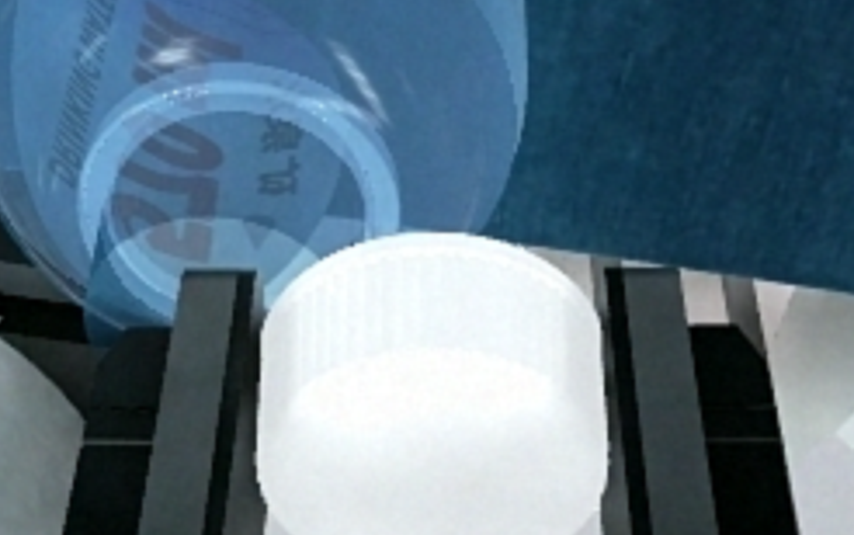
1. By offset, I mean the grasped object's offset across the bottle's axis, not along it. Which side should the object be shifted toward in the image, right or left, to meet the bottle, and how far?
Left, 19.0 mm
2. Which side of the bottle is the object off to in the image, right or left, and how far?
Right, 19.0 mm
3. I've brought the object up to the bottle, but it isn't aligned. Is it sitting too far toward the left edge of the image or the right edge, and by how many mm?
The right edge, 19.0 mm
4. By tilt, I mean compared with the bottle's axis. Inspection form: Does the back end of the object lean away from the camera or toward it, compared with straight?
The back end leans 5° away from the camera.
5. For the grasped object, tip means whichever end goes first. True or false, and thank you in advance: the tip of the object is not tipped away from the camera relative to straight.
True
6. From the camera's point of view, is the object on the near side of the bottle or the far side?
The far side.
